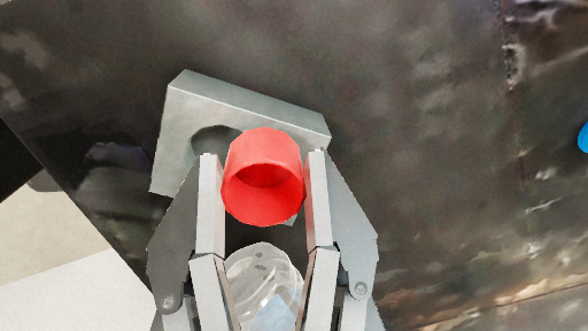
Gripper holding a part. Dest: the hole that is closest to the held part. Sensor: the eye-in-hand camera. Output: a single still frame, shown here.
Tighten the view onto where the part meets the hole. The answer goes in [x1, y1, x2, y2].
[120, 10, 380, 270]
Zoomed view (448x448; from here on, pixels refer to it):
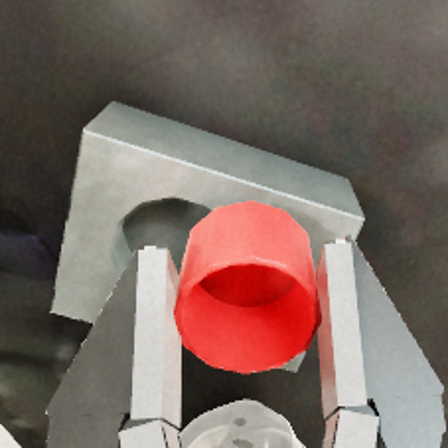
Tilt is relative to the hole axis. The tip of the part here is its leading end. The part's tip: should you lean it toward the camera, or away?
away
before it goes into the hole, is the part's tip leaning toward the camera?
yes
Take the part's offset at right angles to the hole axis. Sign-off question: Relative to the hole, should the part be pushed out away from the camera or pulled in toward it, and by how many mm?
Out away from the camera, 7.3 mm
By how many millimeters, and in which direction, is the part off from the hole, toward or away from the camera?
7.3 mm toward the camera
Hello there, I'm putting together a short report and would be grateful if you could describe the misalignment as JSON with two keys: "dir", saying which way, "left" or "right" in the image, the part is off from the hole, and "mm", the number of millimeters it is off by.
{"dir": "right", "mm": 20.8}
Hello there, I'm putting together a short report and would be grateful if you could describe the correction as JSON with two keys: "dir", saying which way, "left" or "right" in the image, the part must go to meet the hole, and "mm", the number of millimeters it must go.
{"dir": "left", "mm": 20.8}
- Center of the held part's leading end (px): [248, 257]
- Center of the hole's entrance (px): [174, 256]
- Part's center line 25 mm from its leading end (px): [249, 310]
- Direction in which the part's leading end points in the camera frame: [-0.08, -0.54, 0.84]
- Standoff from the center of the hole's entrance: 7.2 mm
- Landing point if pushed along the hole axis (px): [249, 245]
